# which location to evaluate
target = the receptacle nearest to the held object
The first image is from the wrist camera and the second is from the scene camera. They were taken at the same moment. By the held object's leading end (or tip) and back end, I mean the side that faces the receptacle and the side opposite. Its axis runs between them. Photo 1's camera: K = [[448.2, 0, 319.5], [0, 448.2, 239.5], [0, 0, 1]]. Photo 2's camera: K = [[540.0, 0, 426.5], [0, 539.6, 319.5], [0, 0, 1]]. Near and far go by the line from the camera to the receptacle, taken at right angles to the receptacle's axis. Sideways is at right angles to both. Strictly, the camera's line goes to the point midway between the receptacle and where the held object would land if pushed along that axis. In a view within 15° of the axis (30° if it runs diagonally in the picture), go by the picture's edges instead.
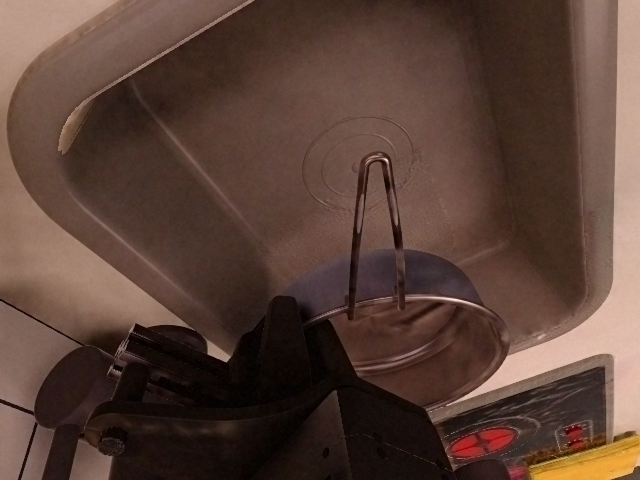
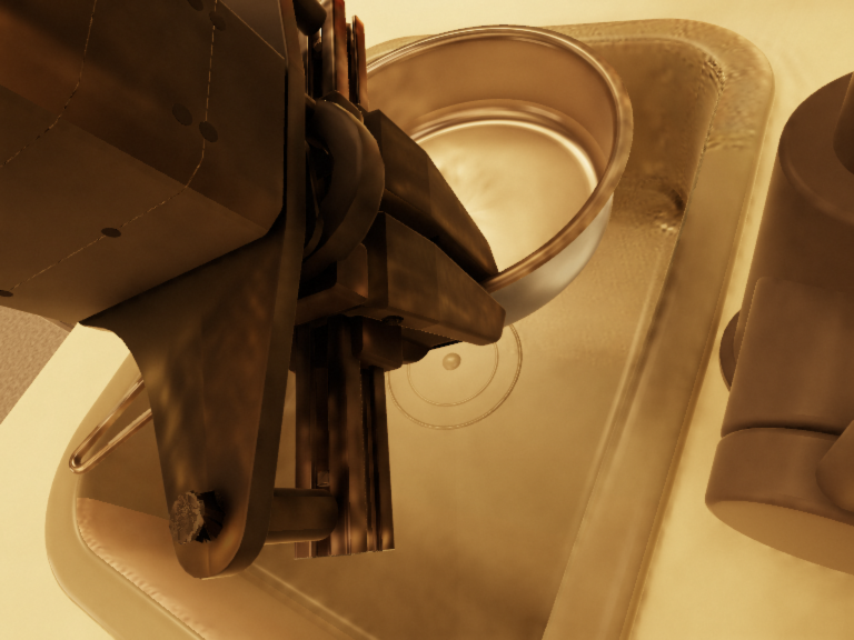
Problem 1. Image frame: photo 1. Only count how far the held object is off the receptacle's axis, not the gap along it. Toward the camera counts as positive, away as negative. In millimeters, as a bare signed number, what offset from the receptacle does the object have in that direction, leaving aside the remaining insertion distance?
-21.8
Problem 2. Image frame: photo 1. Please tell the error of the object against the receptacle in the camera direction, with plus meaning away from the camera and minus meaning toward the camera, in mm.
+21.8 mm
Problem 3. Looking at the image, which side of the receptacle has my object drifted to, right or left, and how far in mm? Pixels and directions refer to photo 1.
Left, 14.3 mm
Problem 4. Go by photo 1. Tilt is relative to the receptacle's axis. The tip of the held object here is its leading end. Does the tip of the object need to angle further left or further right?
Further left
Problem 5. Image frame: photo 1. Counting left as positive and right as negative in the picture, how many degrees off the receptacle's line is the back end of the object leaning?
2.1°
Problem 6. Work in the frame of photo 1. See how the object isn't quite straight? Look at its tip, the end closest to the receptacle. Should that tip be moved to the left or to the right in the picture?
Left
